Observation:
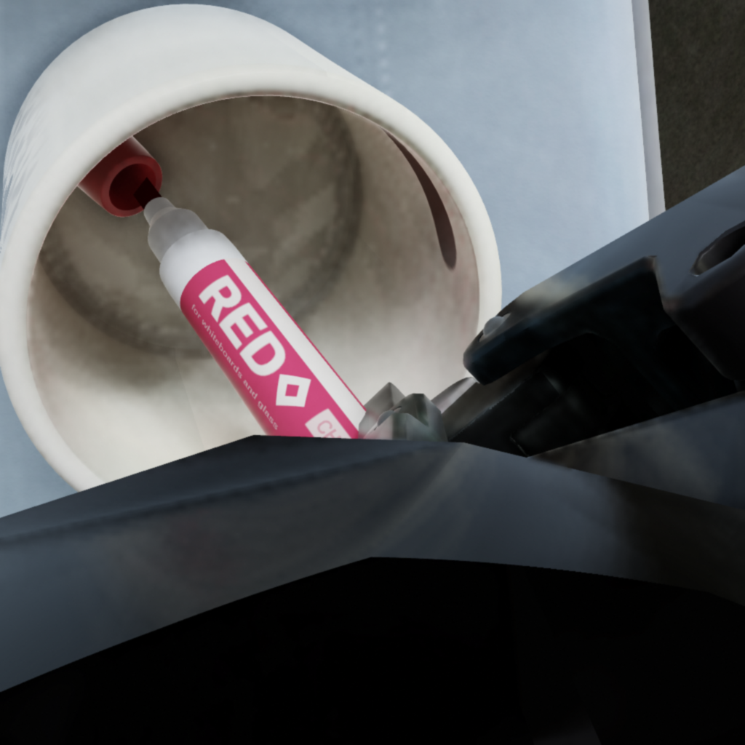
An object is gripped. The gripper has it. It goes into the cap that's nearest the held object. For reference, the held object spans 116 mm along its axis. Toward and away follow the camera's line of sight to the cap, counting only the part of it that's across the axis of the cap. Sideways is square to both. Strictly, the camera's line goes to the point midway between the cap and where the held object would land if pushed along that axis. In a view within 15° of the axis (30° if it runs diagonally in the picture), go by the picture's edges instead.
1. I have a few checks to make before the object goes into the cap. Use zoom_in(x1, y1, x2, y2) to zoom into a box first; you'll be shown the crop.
zoom_in(0, 30, 290, 320)
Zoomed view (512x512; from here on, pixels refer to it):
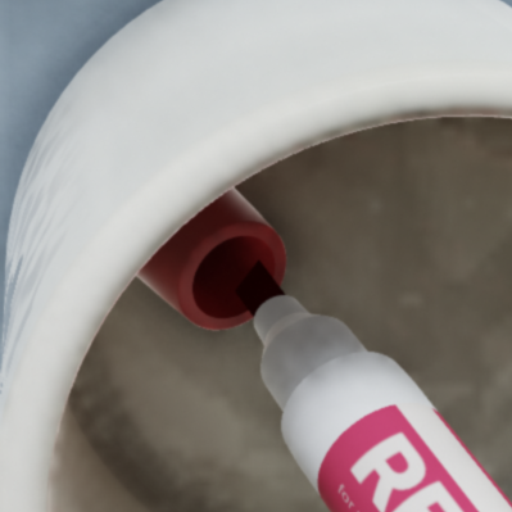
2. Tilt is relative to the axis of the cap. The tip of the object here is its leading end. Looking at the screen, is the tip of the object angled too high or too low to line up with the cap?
Too high
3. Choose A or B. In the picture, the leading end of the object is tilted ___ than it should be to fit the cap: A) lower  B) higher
B
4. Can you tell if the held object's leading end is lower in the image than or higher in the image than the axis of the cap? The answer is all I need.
higher
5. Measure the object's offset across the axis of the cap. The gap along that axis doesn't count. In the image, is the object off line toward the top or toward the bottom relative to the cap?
Toward the top
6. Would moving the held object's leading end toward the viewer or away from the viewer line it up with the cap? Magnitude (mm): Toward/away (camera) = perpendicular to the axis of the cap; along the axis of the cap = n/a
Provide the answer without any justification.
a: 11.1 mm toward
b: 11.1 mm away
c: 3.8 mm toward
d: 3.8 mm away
b
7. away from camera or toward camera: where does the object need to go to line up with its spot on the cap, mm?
away from camera, 11.1 mm
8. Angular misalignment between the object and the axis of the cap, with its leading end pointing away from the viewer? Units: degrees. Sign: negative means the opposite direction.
2
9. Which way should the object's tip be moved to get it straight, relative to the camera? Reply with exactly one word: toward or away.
toward
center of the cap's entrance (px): (234, 277)
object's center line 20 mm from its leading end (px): (329, 378)
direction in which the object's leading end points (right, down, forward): [-0.56, -0.68, 0.47]
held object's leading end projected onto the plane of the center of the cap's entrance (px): (195, 222)
